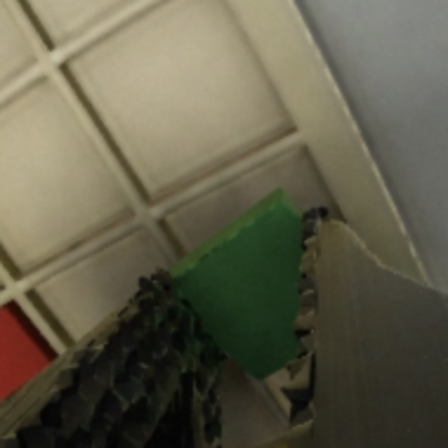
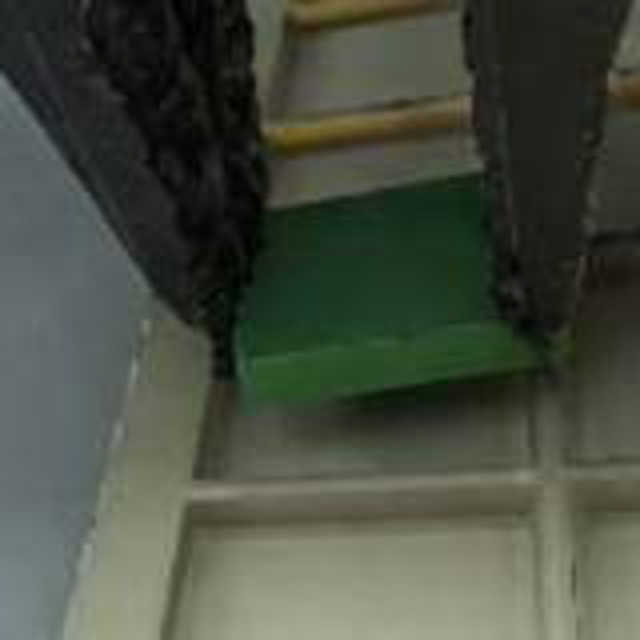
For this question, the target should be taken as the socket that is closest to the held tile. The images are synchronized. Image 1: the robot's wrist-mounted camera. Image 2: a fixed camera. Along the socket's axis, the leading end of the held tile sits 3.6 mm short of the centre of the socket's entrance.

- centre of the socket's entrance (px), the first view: [269, 250]
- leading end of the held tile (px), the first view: [269, 284]
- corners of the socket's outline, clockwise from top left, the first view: [154, 219], [306, 143], [377, 280], [237, 342]
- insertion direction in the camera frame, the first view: [0.01, -0.48, 0.88]
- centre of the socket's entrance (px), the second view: [362, 364]
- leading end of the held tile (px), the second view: [380, 305]
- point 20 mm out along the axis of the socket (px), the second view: [320, 178]
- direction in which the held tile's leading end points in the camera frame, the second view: [0.26, 0.85, 0.45]
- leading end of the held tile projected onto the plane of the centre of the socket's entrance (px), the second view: [386, 336]
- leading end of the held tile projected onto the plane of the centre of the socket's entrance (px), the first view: [268, 273]
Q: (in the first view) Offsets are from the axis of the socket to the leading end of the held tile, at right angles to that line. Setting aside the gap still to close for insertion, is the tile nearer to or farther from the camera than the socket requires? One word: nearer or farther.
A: farther
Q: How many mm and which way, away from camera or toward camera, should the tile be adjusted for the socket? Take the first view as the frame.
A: 4.2 mm toward the camera.
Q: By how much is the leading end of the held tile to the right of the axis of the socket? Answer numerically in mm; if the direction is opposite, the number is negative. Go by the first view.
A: -0.1
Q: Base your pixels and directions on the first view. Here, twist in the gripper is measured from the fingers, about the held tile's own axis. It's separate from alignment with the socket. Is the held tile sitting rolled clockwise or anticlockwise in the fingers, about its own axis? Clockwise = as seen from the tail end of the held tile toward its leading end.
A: anticlockwise
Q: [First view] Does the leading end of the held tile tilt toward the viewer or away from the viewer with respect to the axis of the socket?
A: toward
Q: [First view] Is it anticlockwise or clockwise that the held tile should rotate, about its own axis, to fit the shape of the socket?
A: clockwise
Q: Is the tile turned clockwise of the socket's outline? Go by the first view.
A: No.
